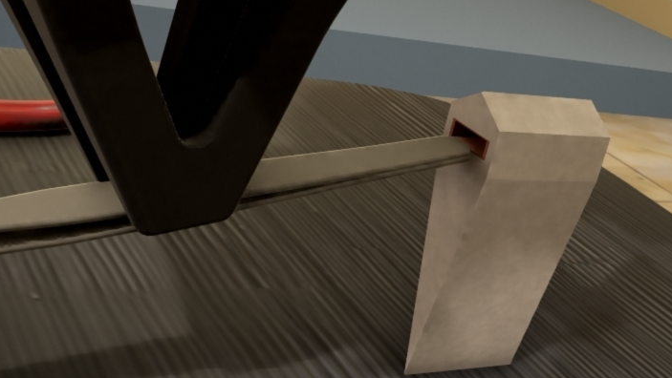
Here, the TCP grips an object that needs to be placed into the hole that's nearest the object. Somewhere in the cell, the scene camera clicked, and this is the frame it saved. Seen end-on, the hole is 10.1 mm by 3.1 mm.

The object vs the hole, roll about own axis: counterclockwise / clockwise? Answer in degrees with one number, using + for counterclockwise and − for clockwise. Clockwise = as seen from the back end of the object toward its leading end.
-1

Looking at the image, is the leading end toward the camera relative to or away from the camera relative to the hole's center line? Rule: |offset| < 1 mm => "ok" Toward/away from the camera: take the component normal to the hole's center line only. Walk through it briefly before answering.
Leading end at (463, 147), hole at (468, 138)
Gap along the axis ≈ 0.6 mm
Pushed straight in, it lands at (466, 147)
Its miss has a component of 2.2 px away from the camera
Scale that way ≈ 3.37 px/mm
Offset = 2.2 / 3.37 = 0.7 mm
So: ok

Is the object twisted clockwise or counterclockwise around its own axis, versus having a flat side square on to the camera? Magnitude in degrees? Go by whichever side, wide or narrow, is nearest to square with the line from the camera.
clockwise, 29°

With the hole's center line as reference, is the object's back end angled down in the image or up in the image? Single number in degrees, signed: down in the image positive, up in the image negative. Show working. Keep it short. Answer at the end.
Leading end at (463, 147)
50 mm back along its center line: (202, 192)
If it were straight, that would be at (200, 135)
The difference has a component of 56.5 px down in the image
At about 6.54 px/mm, that's 56.5 / 6.54 = 8.6 mm
Its back end leans asin(8.6 / 50) = 10° that way, so its leading end points up in the image
So: 10

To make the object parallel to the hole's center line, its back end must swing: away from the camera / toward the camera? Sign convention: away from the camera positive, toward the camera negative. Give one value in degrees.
0

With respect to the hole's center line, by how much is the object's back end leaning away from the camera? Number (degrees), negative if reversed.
0

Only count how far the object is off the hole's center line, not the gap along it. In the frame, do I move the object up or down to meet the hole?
up

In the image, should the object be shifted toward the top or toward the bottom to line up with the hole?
Toward the top
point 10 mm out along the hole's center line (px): (422, 136)
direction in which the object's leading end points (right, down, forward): [0.81, -0.16, 0.57]
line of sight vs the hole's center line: 53°
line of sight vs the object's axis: 54°
